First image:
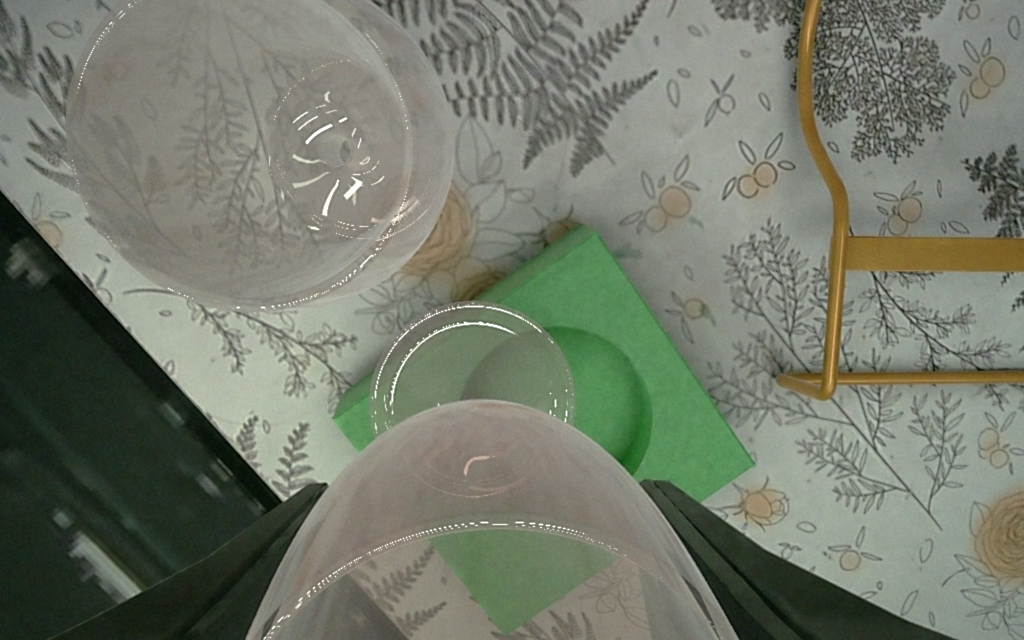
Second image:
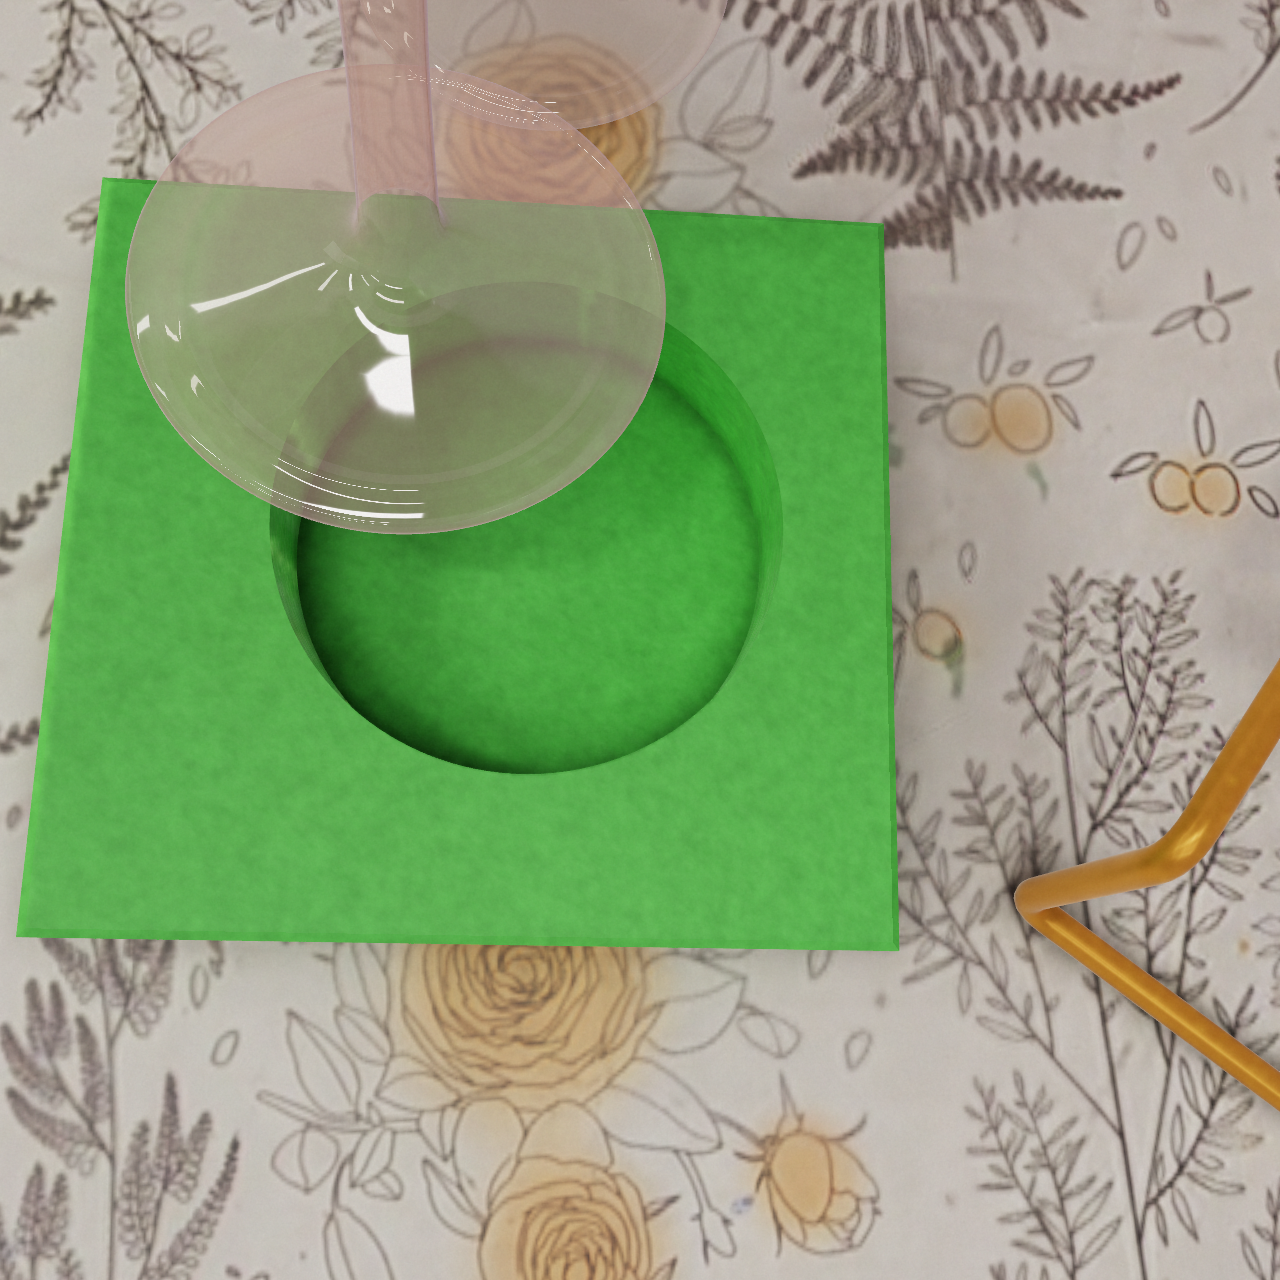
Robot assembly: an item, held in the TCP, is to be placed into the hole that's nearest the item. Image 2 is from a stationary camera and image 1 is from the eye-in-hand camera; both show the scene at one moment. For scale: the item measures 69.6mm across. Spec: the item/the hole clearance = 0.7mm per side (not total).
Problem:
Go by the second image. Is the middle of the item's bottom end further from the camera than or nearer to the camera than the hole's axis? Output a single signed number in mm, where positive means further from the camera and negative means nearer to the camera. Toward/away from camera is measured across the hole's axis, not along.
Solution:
29.3
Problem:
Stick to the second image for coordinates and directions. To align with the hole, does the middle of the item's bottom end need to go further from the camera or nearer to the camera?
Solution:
Nearer
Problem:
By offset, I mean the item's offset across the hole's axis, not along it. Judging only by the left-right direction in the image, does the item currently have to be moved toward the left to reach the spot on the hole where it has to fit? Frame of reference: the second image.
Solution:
No
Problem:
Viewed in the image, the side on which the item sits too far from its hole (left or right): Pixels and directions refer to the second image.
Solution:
Left
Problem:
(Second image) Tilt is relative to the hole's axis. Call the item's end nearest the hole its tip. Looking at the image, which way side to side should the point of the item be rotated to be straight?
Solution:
Right
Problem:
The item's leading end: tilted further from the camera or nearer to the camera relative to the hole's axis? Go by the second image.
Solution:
Nearer
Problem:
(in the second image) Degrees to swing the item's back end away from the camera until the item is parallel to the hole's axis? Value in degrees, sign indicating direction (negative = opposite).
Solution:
-5
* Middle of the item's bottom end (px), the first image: [473, 403]
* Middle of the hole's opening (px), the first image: [555, 423]
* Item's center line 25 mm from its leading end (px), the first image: [473, 416]
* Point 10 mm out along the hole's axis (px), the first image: [558, 432]
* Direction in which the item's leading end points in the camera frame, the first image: [-0.05, -0.07, 1.00]
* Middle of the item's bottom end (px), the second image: [404, 293]
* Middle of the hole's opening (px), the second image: [530, 518]
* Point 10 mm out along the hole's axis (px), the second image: [530, 495]
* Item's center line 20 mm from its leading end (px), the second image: [397, 198]
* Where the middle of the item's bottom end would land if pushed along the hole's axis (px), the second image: [413, 333]
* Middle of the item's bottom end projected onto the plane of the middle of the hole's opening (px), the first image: [472, 393]
